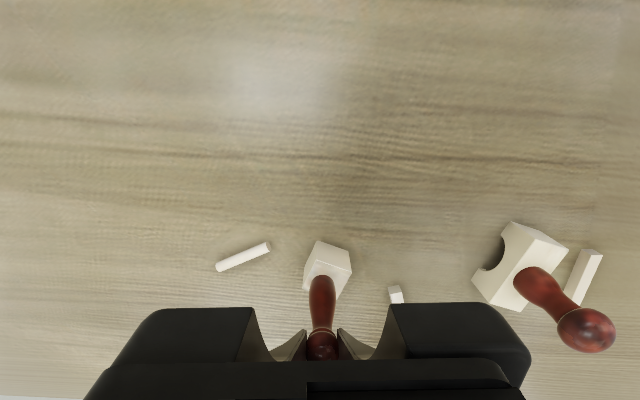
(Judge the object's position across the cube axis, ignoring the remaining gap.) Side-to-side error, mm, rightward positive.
-3.3 mm
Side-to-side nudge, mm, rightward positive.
3.3 mm
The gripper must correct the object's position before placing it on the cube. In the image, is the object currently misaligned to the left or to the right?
To the left
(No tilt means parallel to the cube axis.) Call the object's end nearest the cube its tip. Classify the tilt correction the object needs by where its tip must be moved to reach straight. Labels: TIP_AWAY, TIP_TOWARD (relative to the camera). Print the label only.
TIP_TOWARD
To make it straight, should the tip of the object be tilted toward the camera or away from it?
The tip should be tilted 9° toward the camera.
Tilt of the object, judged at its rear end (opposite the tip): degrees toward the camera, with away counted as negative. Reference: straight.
9°
